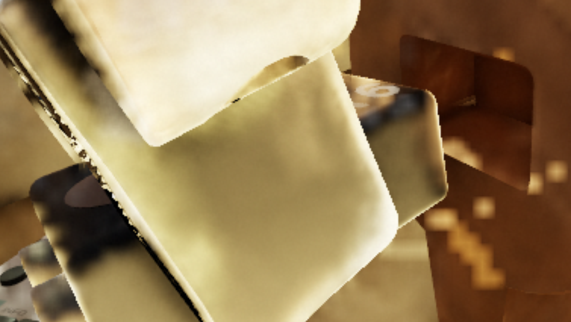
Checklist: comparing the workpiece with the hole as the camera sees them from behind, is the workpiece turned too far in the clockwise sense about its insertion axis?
No
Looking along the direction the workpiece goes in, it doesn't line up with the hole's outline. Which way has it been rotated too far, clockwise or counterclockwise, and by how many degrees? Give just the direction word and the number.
counterclockwise 5
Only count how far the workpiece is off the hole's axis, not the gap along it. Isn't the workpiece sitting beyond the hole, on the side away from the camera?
Yes
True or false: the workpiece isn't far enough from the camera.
False
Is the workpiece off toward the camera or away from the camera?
away from the camera
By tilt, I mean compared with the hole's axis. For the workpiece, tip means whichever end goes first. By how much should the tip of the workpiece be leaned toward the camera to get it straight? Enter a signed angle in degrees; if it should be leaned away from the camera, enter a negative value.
3°
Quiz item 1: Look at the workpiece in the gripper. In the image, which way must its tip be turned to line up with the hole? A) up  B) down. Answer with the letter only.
B
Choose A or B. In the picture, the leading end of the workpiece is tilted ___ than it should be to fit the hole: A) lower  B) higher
B
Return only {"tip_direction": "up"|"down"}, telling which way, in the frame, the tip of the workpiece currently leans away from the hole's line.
{"tip_direction": "up"}
